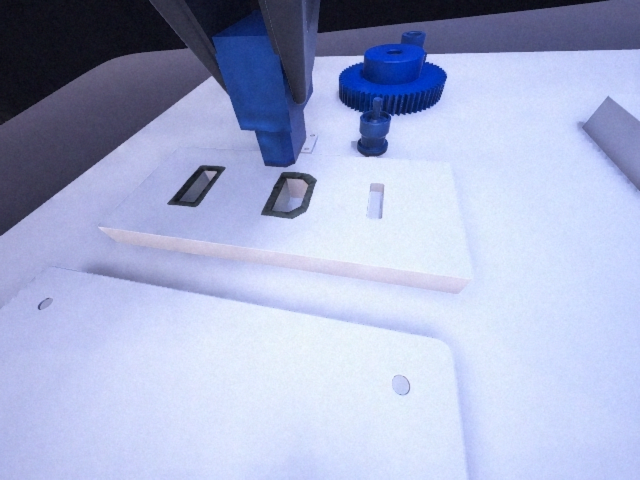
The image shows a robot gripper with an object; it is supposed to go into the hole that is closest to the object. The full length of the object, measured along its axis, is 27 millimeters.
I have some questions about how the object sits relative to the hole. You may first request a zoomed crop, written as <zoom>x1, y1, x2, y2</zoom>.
<zoom>150, 0, 430, 280</zoom>
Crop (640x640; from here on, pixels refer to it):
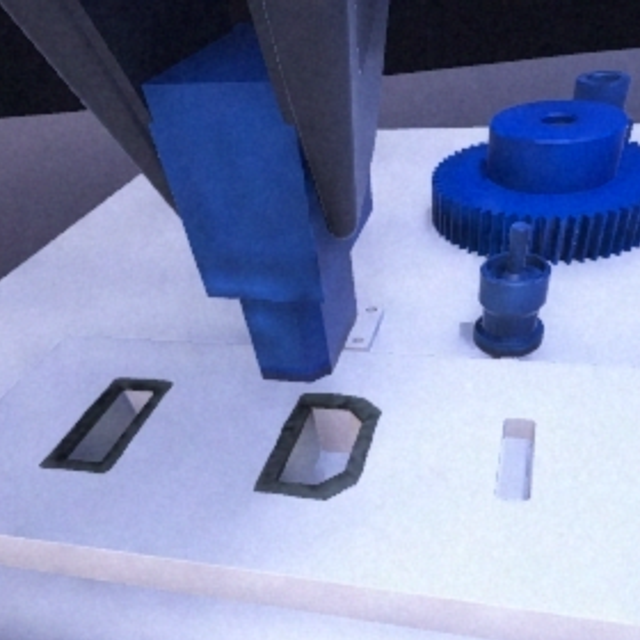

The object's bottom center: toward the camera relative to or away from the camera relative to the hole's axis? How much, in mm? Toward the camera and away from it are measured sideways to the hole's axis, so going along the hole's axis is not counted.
toward, 2.5 mm

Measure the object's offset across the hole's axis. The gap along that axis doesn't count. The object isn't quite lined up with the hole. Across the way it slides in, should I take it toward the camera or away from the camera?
away

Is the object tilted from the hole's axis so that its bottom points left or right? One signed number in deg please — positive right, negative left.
0

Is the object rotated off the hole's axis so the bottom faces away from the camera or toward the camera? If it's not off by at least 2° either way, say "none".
none
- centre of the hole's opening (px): (323, 441)
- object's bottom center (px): (315, 340)
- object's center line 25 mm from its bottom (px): (264, 75)
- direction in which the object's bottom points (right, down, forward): [0.06, 0.60, 0.80]
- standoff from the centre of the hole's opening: 17.9 mm
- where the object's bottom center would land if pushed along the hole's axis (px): (336, 450)
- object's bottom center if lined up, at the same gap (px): (299, 332)
